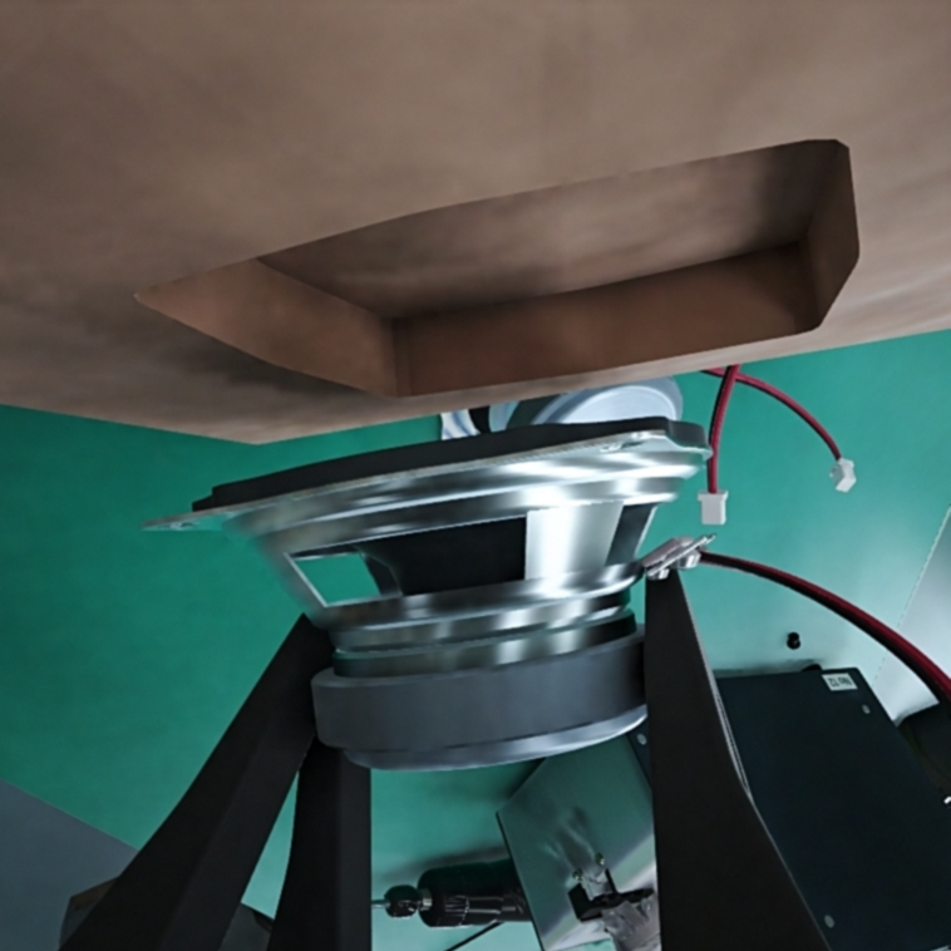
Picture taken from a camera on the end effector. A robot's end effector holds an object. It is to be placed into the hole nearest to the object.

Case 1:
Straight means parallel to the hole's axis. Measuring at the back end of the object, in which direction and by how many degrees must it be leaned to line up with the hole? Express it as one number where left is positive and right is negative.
+3°

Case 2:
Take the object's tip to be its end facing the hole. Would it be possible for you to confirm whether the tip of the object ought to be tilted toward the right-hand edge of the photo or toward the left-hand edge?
It ought to be tilted toward the right-hand edge.

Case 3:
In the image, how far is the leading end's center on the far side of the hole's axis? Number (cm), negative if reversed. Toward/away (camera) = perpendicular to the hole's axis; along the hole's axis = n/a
1.93

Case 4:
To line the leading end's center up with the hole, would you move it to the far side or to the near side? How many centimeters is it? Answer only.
1.93 cm to the near side

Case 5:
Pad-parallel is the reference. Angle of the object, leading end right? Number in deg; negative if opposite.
0

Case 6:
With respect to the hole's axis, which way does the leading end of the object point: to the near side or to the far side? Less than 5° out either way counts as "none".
none

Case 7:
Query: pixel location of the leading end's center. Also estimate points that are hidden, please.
(459, 471)

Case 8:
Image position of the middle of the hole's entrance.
(535, 316)

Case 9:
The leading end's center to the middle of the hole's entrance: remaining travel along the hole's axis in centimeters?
1.52 cm

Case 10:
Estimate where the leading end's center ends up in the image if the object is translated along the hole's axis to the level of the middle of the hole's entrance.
(450, 363)
